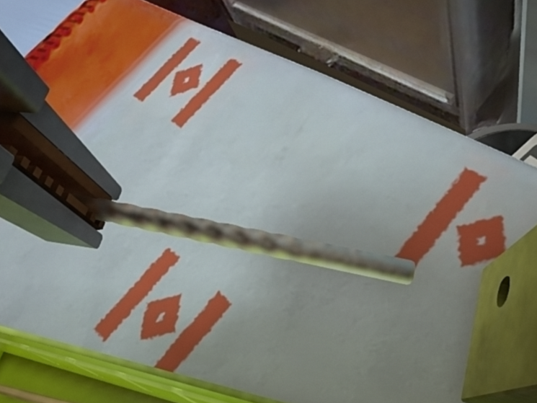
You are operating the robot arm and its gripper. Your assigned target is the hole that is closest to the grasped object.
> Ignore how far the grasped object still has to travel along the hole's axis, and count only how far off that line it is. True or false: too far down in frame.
True
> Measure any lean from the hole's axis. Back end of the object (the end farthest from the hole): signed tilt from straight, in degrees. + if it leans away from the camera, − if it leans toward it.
2.3°
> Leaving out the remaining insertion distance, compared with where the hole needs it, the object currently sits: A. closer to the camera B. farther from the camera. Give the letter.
B
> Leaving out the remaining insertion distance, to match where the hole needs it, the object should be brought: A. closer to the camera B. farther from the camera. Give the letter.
A
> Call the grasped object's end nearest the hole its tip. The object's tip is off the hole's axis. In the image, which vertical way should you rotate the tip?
Down
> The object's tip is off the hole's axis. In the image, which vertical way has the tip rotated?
Up
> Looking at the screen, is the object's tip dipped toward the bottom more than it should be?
No
